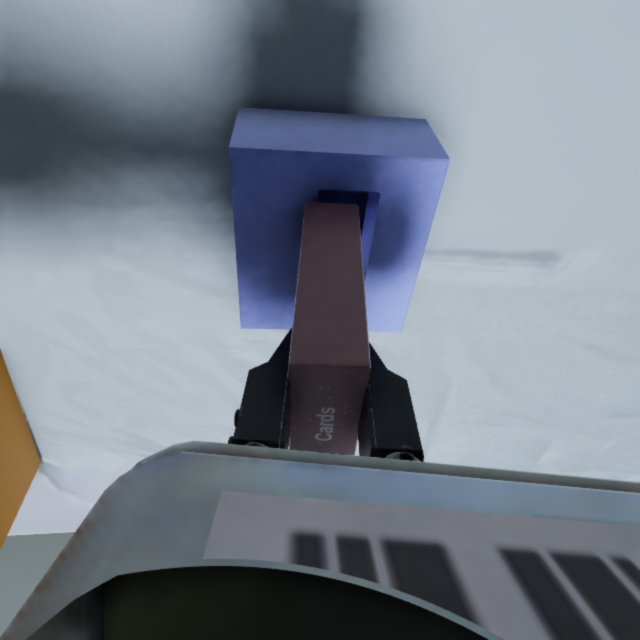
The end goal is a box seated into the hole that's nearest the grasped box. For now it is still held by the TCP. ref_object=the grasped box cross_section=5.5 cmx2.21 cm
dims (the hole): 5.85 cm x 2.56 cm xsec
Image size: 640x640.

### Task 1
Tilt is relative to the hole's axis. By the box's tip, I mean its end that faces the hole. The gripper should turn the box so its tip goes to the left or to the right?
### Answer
So the tip goes to the left.
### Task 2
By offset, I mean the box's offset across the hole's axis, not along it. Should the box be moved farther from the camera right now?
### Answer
No
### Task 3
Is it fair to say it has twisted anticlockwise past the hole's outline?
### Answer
Yes
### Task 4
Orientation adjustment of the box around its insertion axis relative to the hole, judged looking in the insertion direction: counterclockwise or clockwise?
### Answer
clockwise
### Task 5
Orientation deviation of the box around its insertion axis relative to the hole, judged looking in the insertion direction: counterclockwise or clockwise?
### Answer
counterclockwise
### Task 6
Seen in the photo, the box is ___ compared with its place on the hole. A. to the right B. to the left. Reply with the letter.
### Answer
B
